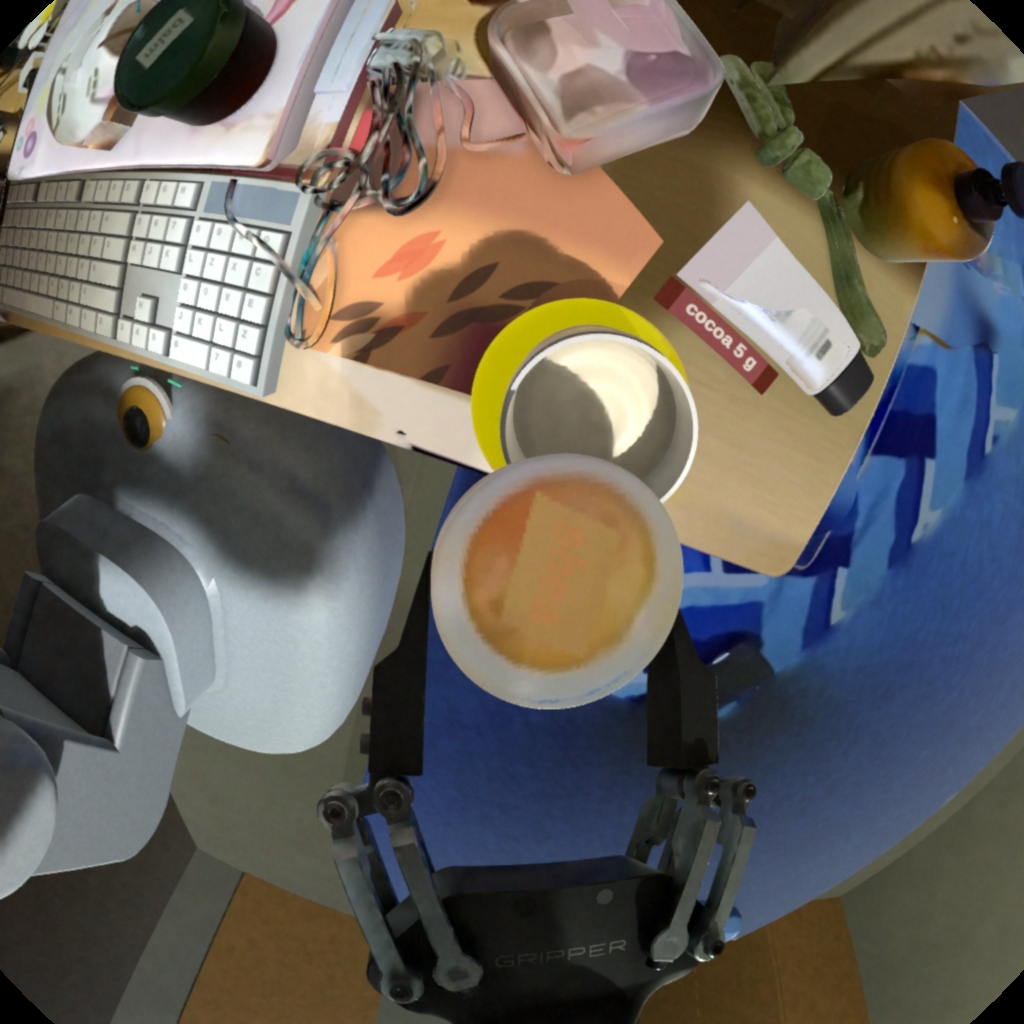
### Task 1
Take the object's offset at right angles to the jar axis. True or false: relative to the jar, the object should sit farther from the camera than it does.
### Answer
False
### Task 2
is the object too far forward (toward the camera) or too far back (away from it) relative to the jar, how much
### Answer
too far back, 33.5 mm
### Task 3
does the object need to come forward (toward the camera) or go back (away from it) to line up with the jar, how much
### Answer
forward, 33.5 mm
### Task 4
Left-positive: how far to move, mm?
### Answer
-17.3 mm
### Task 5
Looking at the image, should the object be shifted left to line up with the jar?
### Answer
No
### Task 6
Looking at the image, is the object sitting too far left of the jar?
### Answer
Yes
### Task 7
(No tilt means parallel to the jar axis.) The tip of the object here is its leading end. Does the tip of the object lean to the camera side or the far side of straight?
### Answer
It leans to the far side, by 19°.
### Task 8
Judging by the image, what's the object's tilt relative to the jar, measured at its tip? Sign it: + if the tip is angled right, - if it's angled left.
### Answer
-18°
